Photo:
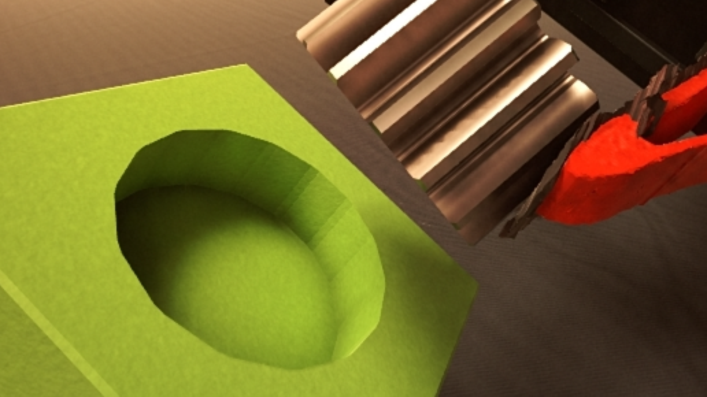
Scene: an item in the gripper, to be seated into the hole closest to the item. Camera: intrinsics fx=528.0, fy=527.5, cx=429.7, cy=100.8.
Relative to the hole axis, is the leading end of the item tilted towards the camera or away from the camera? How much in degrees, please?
24.7° towards

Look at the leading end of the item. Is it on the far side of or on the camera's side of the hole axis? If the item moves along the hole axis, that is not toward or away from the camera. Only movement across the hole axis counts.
Far side

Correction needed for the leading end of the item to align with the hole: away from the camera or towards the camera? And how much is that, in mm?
3.6 mm towards

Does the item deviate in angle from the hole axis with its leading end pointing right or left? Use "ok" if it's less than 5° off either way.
Left

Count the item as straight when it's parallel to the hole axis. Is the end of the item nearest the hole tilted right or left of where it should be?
left

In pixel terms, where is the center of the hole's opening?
(268, 230)

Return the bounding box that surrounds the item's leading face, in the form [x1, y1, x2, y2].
[295, 35, 470, 247]

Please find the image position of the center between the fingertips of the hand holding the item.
(409, 79)

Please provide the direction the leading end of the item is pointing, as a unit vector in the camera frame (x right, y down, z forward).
[-0.77, 0.63, -0.11]

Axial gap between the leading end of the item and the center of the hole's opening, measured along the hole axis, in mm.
23.9 mm

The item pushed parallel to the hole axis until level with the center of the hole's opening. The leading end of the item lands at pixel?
(301, 238)

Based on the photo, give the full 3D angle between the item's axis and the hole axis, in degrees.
26.9
